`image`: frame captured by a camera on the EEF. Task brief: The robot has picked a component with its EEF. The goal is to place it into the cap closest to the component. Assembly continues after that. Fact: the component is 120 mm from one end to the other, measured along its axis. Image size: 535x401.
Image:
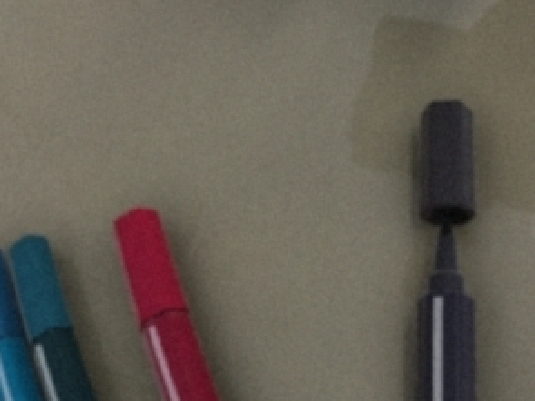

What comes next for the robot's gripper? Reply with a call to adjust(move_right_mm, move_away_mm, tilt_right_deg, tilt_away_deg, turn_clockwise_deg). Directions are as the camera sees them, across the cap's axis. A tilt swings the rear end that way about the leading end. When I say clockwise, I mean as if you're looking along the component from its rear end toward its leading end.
adjust(0.3, 0.8, 1, 2, 0)
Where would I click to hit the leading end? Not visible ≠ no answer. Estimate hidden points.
(446, 218)
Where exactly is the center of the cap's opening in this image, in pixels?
(447, 215)
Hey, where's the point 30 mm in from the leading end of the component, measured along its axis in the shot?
(446, 363)
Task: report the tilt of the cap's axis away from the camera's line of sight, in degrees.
62°
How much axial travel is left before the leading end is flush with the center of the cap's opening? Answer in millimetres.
0.9 mm
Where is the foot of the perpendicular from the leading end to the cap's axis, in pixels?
(447, 219)
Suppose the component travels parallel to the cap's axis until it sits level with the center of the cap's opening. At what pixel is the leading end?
(446, 214)
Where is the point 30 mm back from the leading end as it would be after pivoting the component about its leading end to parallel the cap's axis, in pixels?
(448, 364)
